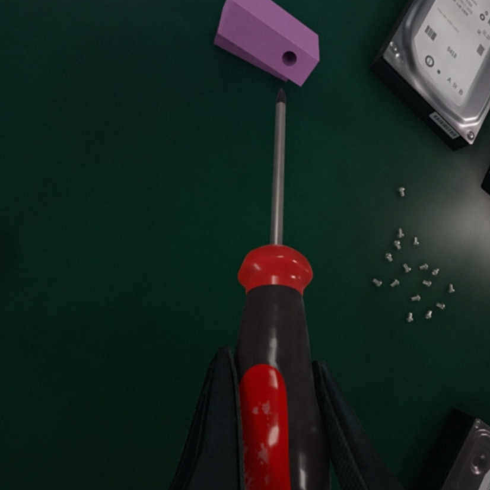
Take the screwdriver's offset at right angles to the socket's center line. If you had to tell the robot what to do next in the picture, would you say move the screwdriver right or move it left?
I'd say move it right.
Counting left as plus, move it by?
-3.8 mm
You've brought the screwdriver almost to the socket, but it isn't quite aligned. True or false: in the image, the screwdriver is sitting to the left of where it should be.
True
